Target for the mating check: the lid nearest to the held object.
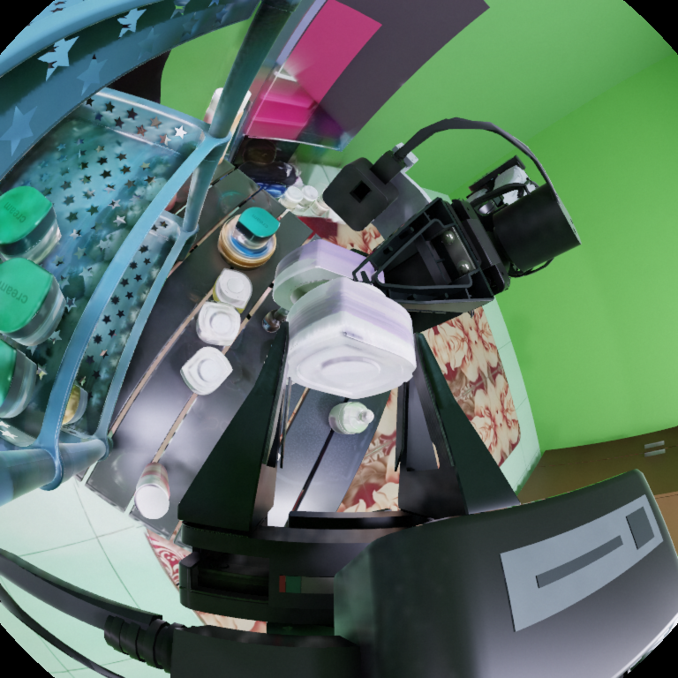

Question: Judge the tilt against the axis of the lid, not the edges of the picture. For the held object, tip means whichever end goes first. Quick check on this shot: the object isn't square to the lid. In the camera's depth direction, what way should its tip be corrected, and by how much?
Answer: Toward the camera, 13°
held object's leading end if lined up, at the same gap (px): [328, 314]
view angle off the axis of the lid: 65°
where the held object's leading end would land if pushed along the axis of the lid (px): [349, 293]
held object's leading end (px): [349, 307]
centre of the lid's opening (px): [329, 300]
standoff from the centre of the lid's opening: 7.2 mm
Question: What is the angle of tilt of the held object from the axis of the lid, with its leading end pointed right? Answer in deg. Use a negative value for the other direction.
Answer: 0
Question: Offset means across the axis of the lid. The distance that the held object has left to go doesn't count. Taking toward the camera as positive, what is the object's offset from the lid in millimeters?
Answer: 8.3 mm
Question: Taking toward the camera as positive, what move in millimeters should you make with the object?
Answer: -8.3 mm
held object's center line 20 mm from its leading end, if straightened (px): [349, 349]
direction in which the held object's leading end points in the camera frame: [0.00, -0.86, 0.51]
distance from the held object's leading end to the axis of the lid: 12.7 mm
